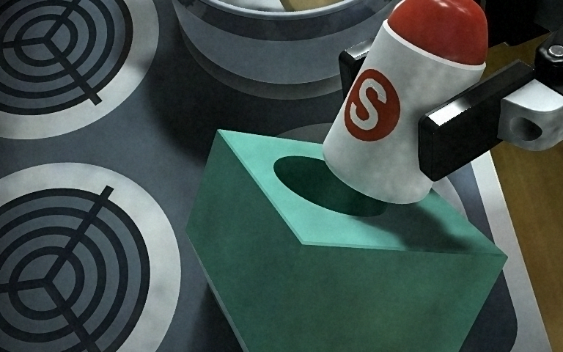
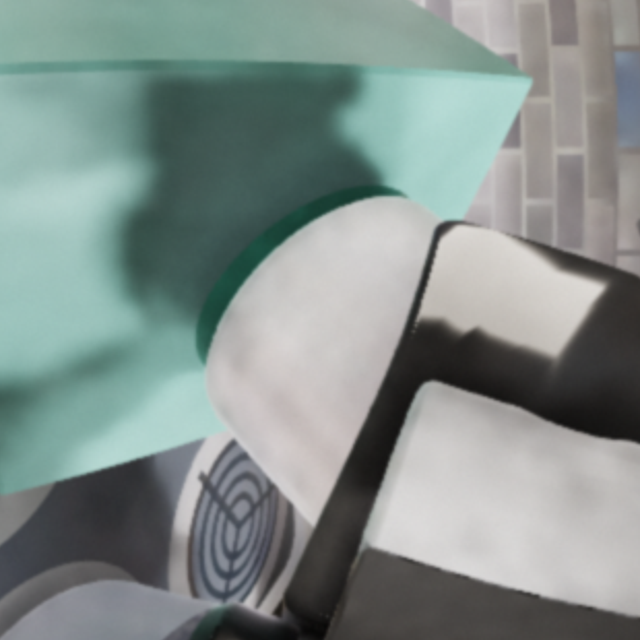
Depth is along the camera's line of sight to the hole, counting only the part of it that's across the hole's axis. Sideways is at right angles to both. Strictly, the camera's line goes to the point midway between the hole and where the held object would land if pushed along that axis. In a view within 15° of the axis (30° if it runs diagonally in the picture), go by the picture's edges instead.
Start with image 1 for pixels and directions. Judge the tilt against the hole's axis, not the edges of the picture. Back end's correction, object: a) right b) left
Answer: b

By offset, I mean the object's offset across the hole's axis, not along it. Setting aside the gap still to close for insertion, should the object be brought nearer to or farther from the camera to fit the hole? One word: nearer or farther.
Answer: farther

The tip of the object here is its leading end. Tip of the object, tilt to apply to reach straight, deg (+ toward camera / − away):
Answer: 6°

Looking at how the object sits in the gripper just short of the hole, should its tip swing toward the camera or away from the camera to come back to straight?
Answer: Its tip should swing 6° toward the camera.

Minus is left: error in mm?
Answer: 11.0 mm

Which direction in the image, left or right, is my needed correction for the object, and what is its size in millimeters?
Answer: Left, 11.0 mm
